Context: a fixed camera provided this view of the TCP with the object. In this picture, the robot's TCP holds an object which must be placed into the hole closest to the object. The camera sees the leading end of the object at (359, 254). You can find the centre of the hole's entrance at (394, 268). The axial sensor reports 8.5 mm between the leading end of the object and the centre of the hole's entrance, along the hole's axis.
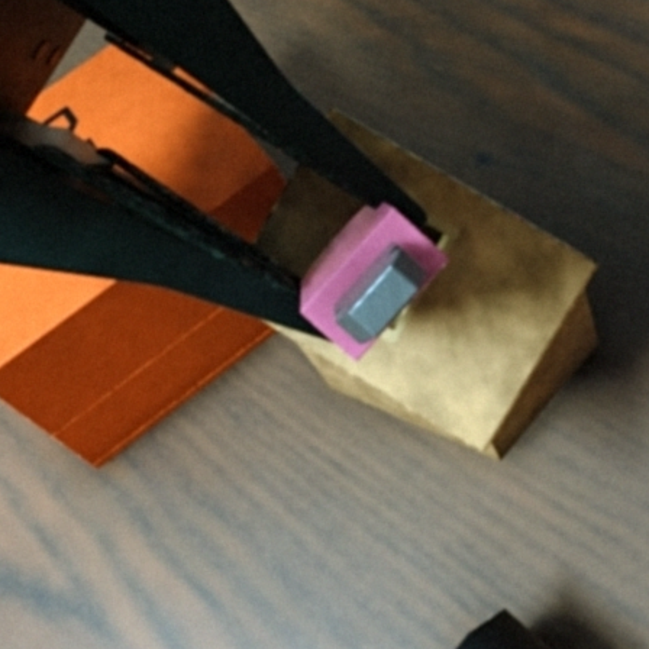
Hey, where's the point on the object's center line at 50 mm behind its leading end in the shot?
(378, 291)
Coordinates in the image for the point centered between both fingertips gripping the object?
(387, 278)
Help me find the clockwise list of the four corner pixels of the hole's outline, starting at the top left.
(395, 205), (449, 237), (393, 331), (339, 299)
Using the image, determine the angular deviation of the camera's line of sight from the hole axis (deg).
7°
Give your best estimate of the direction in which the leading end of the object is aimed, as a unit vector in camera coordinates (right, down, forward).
[-0.06, -0.03, 1.00]
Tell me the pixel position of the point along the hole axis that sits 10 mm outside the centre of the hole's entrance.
(392, 274)
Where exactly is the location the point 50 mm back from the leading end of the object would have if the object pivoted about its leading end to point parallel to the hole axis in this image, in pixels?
(334, 290)
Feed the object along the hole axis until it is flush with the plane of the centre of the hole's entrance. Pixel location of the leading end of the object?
(362, 250)
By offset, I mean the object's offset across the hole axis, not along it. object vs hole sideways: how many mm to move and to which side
6.2 mm, right
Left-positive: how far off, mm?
6.2 mm
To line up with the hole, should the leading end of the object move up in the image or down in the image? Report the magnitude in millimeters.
down, 3.4 mm
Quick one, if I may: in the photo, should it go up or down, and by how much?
Down, 3.4 mm
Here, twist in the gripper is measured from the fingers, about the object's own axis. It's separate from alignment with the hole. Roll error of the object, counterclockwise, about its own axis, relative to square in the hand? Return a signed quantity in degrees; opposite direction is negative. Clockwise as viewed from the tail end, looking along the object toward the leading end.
-10
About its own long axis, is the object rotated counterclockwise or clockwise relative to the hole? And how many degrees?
clockwise, 12°
